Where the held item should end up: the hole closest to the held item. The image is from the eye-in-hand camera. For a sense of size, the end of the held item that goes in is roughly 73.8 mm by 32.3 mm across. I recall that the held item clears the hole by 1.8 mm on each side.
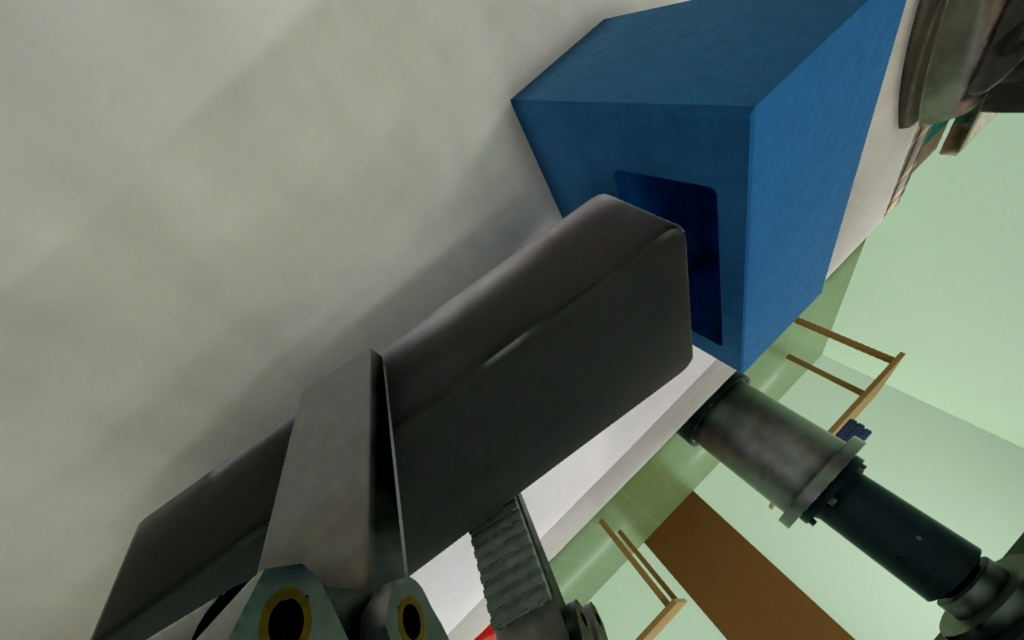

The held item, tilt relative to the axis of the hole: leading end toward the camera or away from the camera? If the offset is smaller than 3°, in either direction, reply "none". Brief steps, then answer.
If it were straight, the held item would be seen about 65° from end-on
It's seen about 66° from end-on
Its rear end leans 66 - 65 = 1° away from the camera, so its leading end points toward the camera
=> none
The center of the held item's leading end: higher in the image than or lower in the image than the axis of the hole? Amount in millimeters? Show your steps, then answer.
Leading end at x=657, y=283, hole at x=673, y=267
Gap along the axis ≈ 8.5 mm
Pushed straight in, it lands at x=673, y=267
Its miss has a component of 0.6 px down in the image
Scale that way ≈ 2.84 px/mm
Offset = 0.6 / 2.84 = 0.2 mm
=> lower, 0.2 mm
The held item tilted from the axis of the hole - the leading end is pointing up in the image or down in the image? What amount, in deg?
down, 8°
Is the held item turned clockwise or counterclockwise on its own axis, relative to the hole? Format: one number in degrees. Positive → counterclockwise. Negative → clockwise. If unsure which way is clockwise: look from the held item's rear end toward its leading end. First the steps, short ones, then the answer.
Across its leading end, its midline runs from x=627, y=264 to x=692, y=306
Matched to the hole, that would run from x=627, y=264 to x=692, y=306
So it's rolled about 0°
=> 0
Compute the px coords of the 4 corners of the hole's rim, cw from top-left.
x=610, y=166, x=716, y=188, x=722, y=347, x=650, y=307
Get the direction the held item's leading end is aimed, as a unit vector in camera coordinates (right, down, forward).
[0.81, -0.58, 0.04]
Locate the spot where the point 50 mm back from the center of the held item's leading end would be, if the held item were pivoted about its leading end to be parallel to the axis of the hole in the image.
x=557, y=380
